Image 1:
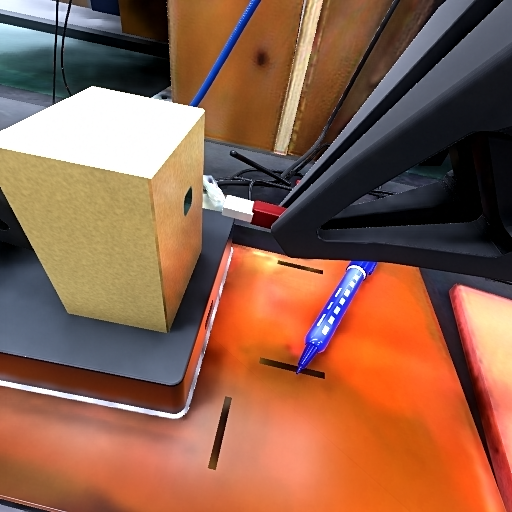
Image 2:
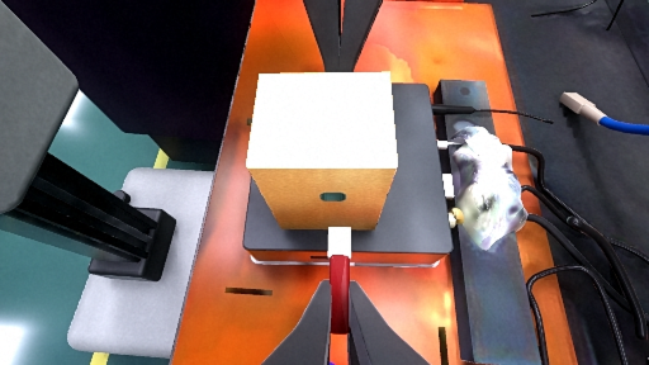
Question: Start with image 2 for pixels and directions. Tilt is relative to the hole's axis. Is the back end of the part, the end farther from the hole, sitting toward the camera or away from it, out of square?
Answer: Away from it
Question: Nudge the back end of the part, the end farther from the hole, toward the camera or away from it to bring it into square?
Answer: Toward the camera
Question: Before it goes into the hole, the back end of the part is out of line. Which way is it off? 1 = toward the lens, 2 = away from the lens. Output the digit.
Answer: 2
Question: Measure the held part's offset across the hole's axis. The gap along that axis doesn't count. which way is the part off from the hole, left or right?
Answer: right
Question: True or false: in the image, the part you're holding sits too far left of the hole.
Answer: False
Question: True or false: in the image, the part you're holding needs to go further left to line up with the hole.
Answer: True
